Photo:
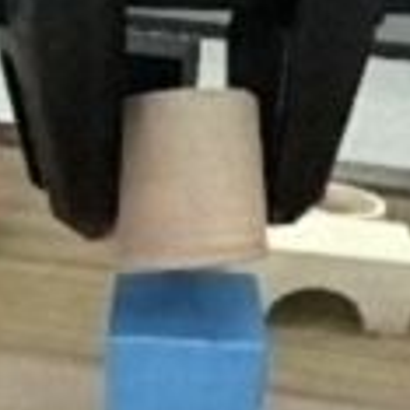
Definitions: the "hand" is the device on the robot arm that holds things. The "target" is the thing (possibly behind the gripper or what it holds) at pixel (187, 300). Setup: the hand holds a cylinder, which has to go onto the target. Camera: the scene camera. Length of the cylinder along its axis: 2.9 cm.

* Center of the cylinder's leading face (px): (192, 265)
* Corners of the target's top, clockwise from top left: (117, 262), (257, 271), (271, 345), (103, 334)
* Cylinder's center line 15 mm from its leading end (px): (185, 184)
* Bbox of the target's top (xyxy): [103, 262, 271, 345]
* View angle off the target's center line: 61°
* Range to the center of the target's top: 14.2 cm
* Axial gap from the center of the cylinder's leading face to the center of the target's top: 8 mm
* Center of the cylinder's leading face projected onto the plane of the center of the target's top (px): (189, 300)
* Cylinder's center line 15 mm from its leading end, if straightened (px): (199, 189)

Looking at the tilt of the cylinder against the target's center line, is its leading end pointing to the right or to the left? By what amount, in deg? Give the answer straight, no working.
10° right

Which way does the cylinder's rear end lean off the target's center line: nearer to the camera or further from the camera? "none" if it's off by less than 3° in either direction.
Further
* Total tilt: 26°
